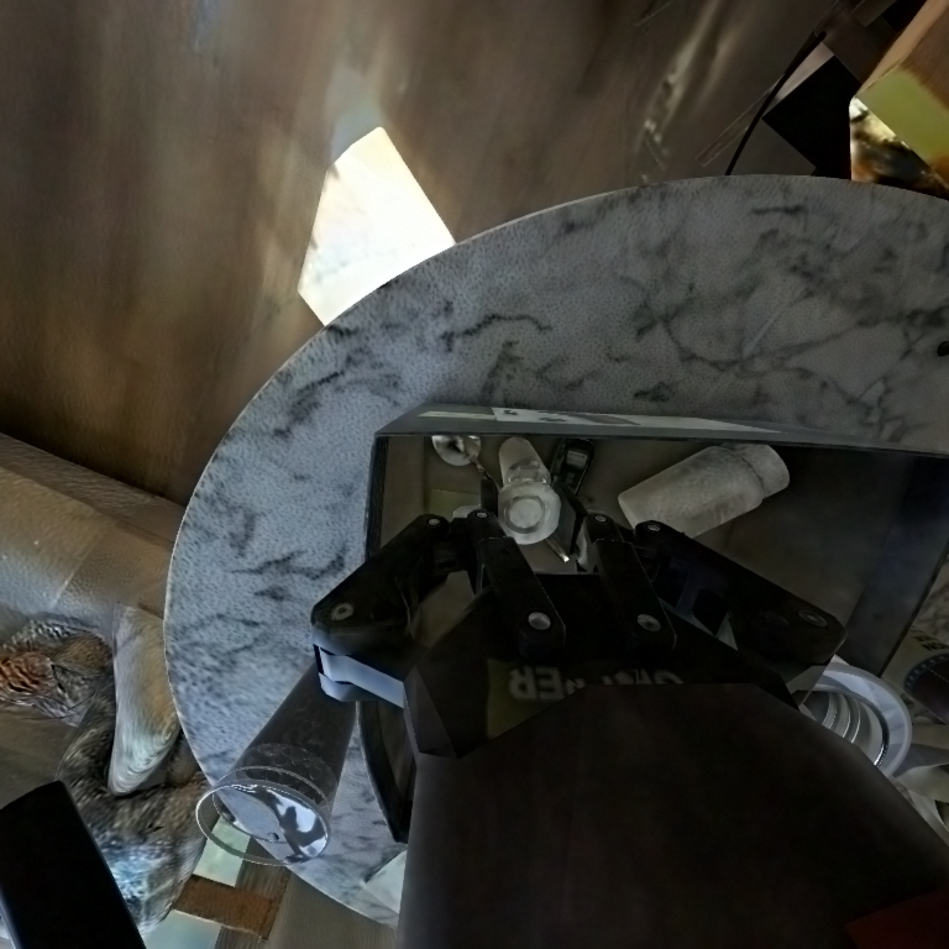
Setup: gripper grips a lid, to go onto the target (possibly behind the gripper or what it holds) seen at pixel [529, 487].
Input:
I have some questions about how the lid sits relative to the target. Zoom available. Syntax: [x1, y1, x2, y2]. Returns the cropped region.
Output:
[440, 420, 570, 550]
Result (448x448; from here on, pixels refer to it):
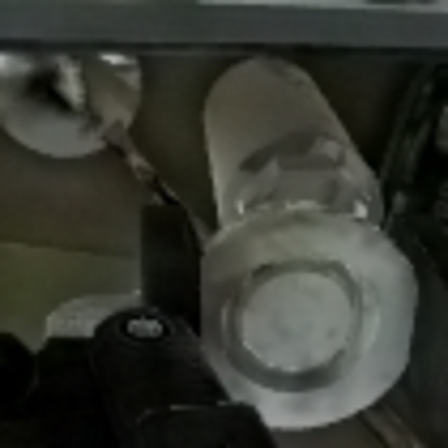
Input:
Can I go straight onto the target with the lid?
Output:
No. Swing the lid's rear end 5° closer to the camera, pivoting on its leading end. Shift the lid 5.9 mm right. Then slide it straight on.
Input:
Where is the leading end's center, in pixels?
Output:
(285, 285)
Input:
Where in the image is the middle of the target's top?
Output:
(307, 232)
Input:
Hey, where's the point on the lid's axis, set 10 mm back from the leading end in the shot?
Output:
(296, 317)
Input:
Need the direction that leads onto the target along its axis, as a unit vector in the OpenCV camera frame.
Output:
[0.03, -0.30, 0.95]
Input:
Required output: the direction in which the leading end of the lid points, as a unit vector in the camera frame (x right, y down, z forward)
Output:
[-0.01, -0.38, 0.93]
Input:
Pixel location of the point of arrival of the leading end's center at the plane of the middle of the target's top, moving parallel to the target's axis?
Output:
(274, 246)
